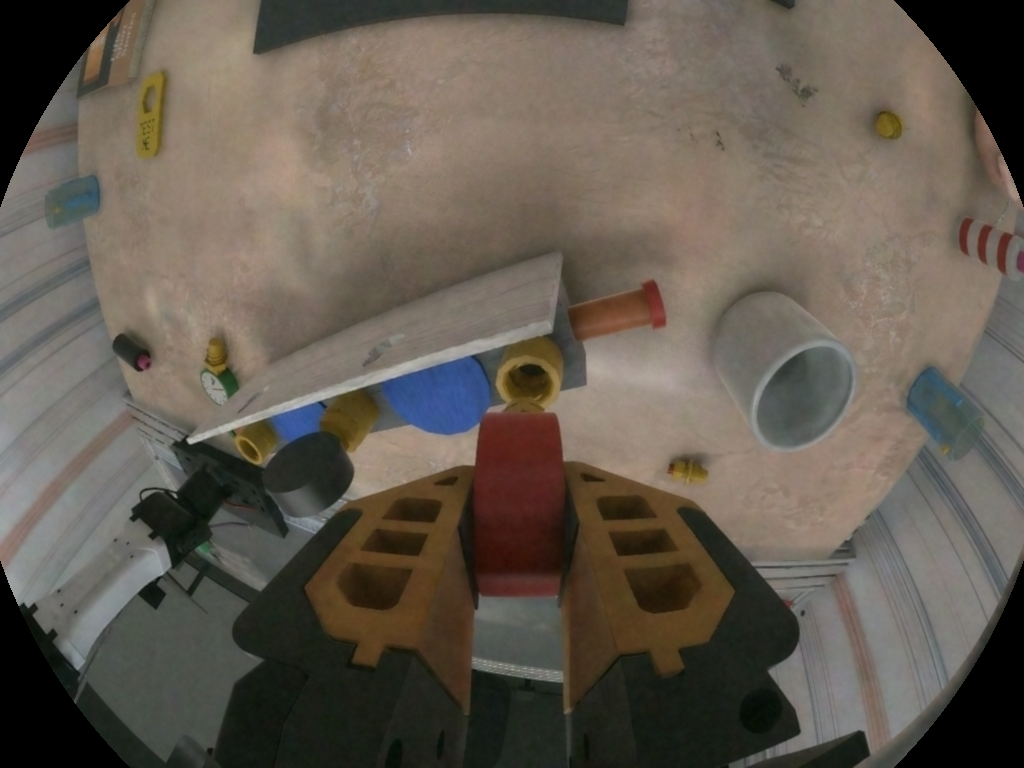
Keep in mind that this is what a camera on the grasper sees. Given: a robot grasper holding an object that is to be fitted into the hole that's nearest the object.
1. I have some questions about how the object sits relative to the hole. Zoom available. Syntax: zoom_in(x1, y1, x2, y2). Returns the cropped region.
zoom_in(430, 330, 680, 580)
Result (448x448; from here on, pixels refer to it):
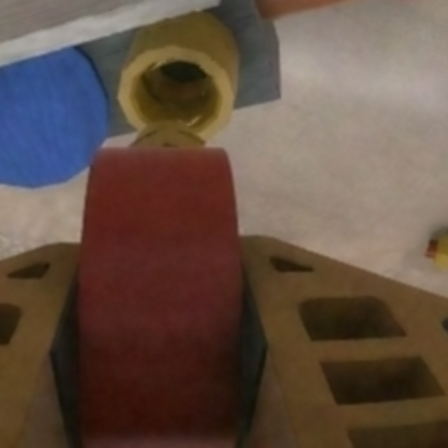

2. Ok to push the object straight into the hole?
Not yet. Swing the object's back end 5 degrees left and 14 degrees farther from the camera, pivoting on its leading end. Then push it straight in.
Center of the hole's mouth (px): (175, 98)
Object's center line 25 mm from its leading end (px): (167, 200)
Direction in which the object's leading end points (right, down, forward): [0.02, -0.33, 0.94]

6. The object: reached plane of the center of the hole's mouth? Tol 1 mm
No
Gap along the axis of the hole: 20.8 mm
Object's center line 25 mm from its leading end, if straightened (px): (149, 223)
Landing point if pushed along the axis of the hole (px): (177, 98)
